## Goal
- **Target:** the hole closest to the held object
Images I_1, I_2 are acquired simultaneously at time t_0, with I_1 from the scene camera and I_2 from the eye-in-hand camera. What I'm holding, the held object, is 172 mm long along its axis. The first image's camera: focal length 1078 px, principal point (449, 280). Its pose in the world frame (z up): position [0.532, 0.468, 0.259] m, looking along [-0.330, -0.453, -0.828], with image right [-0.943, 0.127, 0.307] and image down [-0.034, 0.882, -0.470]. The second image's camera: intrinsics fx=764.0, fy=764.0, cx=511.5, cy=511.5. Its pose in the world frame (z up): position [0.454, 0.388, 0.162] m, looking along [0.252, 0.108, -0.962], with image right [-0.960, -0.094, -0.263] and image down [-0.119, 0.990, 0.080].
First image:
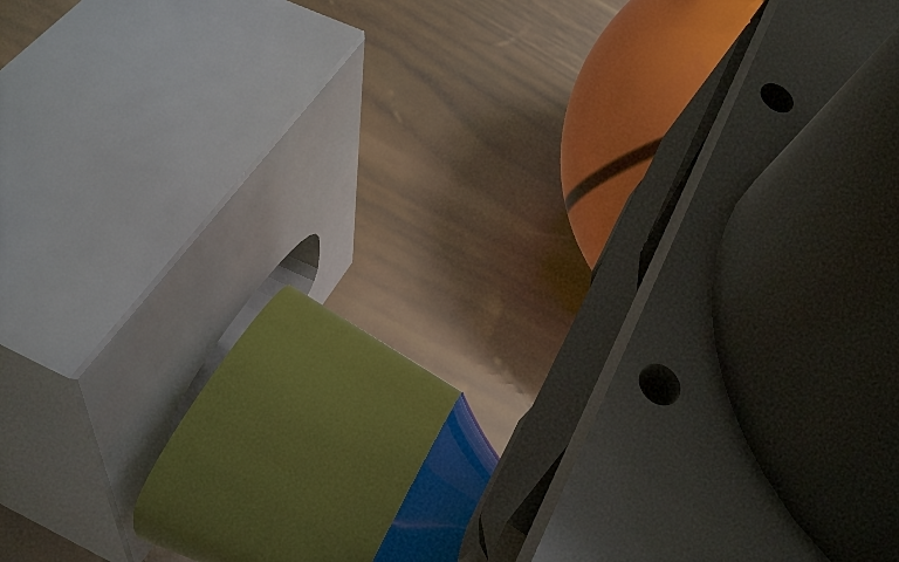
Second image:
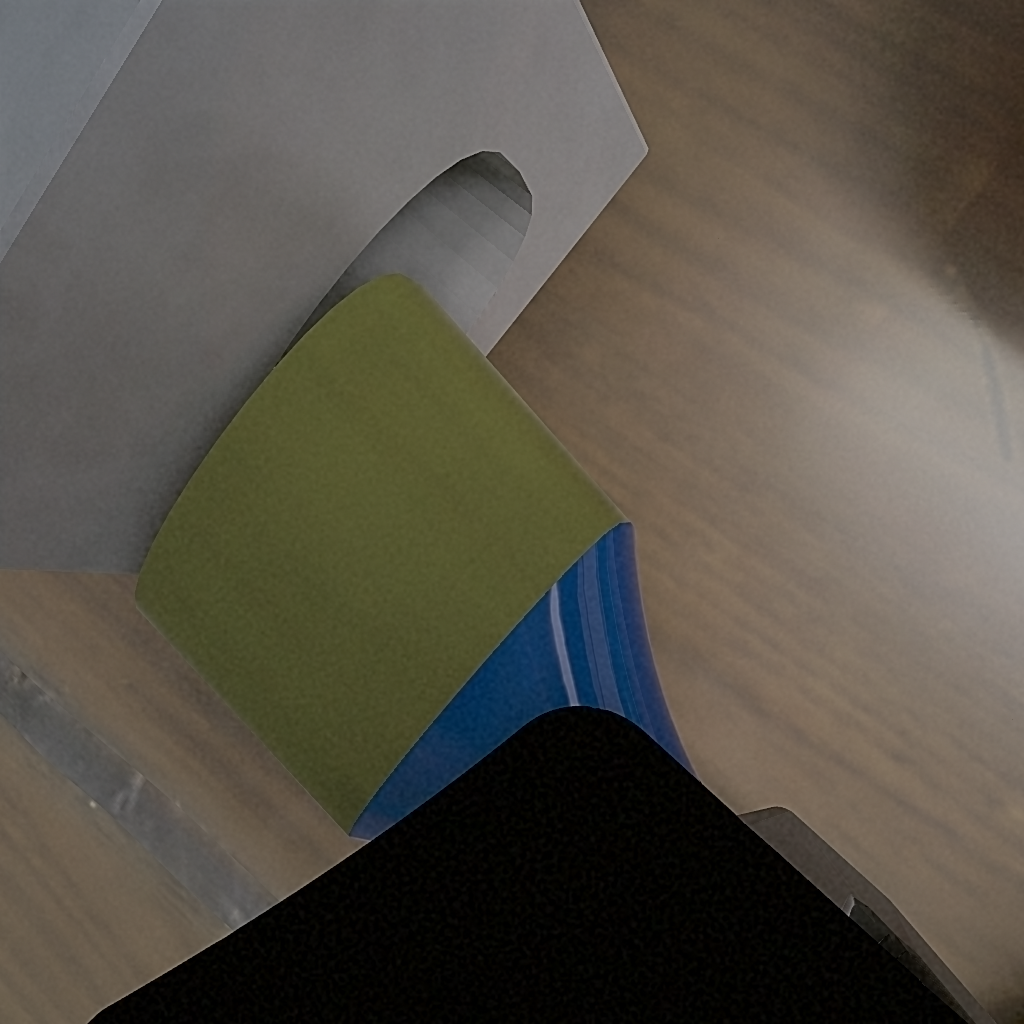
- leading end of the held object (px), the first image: (219, 404)
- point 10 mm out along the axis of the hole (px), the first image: (295, 364)
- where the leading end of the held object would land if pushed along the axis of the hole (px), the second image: (272, 435)
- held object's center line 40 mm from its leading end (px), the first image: (419, 501)
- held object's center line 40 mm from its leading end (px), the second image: (513, 686)
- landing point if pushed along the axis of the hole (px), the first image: (196, 393)
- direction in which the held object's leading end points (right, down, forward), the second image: [-0.69, -0.64, 0.33]
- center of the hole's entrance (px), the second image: (384, 343)
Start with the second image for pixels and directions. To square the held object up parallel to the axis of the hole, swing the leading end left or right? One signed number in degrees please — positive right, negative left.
+2.4
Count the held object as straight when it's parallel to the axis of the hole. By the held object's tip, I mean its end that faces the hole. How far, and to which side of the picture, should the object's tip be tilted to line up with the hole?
2.4° to the right
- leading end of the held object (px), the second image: (292, 459)
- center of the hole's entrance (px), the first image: (250, 343)
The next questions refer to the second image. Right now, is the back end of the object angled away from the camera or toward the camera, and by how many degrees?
Away from the camera, 3.0 degrees
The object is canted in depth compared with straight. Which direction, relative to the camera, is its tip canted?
Toward the camera
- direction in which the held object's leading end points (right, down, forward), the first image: [-0.90, -0.41, 0.12]
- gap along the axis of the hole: 4.8 mm
